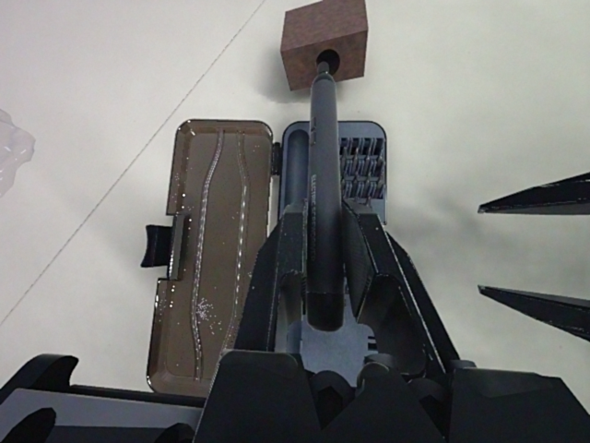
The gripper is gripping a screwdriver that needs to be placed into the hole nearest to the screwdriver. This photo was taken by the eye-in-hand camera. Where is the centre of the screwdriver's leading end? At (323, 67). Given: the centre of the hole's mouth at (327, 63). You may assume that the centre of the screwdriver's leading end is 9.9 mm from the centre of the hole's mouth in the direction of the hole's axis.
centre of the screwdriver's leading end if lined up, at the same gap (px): (327, 73)
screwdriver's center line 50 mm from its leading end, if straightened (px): (322, 123)
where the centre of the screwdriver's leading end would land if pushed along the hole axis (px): (323, 57)
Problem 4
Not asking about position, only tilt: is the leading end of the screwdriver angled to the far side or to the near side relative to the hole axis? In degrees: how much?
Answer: 0°
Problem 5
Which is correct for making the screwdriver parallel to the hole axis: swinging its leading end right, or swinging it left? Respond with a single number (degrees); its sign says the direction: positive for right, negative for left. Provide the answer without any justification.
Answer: +1
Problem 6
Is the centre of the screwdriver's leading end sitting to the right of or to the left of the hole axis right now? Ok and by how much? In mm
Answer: left, 3.1 mm
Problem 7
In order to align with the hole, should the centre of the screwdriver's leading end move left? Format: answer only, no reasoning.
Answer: no
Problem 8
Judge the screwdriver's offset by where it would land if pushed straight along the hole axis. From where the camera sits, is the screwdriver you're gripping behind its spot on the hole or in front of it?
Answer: In front
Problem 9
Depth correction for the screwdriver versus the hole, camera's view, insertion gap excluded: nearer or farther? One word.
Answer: farther
